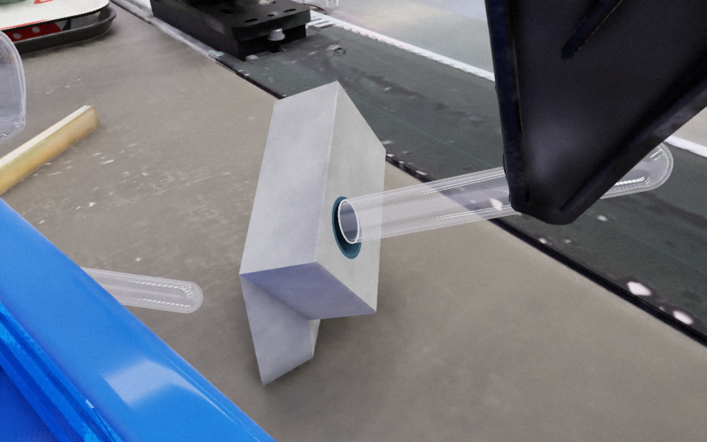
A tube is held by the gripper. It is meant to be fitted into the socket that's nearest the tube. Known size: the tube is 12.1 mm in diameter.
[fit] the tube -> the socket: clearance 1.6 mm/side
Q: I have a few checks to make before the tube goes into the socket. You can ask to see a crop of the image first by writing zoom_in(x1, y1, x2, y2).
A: zoom_in(290, 80, 530, 320)
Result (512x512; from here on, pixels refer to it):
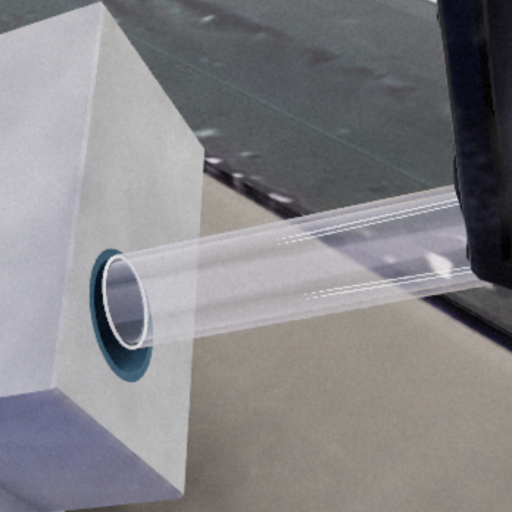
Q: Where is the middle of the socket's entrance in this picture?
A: (122, 315)
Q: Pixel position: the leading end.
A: (124, 302)
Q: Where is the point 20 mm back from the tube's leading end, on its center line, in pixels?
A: (274, 273)
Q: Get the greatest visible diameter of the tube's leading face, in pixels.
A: 96 px
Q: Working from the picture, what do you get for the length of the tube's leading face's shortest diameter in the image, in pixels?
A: 40 px
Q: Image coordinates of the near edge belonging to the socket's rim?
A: (96, 320)
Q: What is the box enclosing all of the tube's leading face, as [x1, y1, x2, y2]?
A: [102, 255, 145, 349]
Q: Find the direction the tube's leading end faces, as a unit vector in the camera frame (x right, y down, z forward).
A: [-0.89, 0.17, 0.41]
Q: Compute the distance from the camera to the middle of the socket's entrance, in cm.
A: 14.6 cm
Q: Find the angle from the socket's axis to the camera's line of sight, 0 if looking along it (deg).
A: 63.9°
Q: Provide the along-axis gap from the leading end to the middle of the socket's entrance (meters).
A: 0.0028 m
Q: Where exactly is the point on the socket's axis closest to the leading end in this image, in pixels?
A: (141, 311)
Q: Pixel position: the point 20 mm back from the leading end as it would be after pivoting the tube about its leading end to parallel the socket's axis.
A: (273, 273)
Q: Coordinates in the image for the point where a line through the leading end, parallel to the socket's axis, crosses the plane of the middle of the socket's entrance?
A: (105, 306)
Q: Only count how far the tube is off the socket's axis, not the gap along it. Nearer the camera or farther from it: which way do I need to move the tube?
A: Farther from it.
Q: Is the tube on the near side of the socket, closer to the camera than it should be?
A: Yes
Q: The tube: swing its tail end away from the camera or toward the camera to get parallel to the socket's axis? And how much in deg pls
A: toward, 1.0°
